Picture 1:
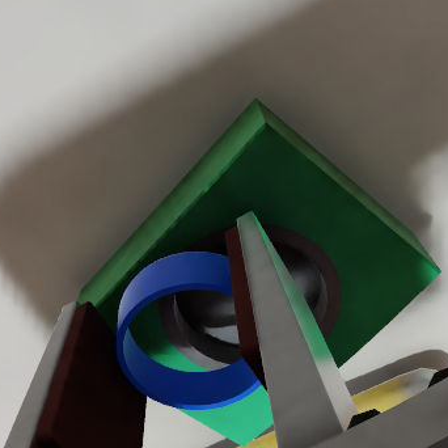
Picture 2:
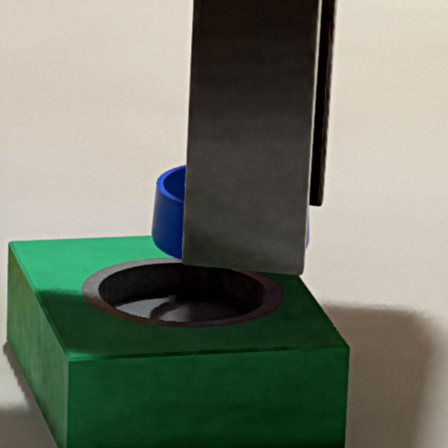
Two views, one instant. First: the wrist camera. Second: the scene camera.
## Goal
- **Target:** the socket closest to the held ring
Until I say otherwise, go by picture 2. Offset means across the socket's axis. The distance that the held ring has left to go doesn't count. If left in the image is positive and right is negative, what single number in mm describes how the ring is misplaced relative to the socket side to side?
-9.4 mm
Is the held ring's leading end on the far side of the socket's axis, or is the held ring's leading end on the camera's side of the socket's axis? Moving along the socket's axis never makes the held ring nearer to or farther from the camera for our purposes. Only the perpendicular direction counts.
far side
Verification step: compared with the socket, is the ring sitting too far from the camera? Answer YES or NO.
YES
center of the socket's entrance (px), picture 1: [251, 306]
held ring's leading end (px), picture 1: [196, 318]
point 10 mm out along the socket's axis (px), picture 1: [254, 330]
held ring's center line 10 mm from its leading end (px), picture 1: [197, 345]
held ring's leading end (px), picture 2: [230, 240]
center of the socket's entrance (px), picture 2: [183, 291]
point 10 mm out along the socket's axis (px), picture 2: [184, 246]
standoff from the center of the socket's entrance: 8.6 mm
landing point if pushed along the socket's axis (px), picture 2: [228, 279]
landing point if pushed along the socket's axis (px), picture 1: [196, 297]
